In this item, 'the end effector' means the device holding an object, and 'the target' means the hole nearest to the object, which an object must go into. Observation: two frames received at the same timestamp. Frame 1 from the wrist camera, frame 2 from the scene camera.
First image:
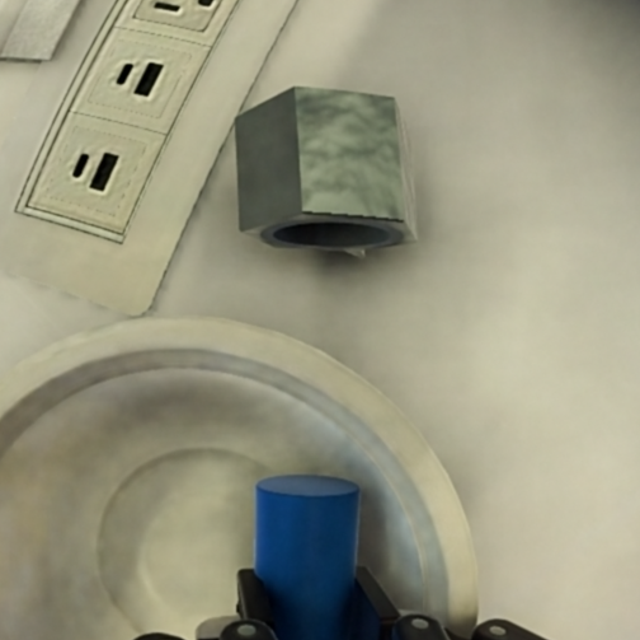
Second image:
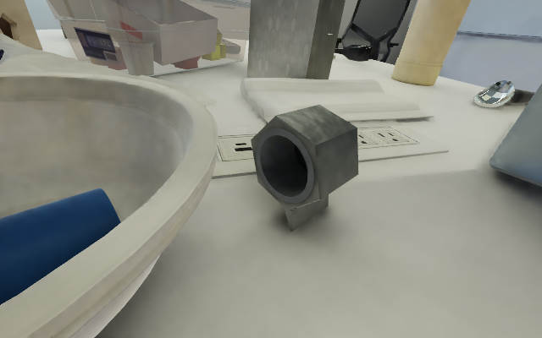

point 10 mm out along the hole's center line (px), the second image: (266,173)
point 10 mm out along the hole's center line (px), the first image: (333,271)
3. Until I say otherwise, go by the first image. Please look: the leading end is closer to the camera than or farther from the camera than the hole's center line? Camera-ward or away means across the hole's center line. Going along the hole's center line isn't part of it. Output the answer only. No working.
farther
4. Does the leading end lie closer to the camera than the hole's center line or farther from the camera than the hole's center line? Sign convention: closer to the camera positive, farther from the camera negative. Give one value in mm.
-2
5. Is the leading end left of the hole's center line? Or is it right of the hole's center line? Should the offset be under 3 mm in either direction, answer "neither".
left
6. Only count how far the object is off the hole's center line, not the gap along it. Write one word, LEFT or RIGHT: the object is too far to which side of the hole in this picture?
LEFT
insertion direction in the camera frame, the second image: [0.72, -0.32, 0.62]
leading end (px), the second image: (119,230)
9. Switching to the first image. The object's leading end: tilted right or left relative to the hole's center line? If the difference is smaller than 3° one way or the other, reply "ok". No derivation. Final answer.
ok
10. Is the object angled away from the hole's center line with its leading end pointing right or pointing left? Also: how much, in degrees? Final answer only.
0.2° left
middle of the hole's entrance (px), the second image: (281,166)
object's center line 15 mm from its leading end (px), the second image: (59,255)
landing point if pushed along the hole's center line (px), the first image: (306,236)
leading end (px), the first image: (307,484)
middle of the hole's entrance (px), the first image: (331,235)
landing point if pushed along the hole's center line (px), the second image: (271,165)
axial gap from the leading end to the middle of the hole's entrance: 68 mm
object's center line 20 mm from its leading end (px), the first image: (305,552)
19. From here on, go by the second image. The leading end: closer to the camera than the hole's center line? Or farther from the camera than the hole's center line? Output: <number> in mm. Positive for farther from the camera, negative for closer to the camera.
+6
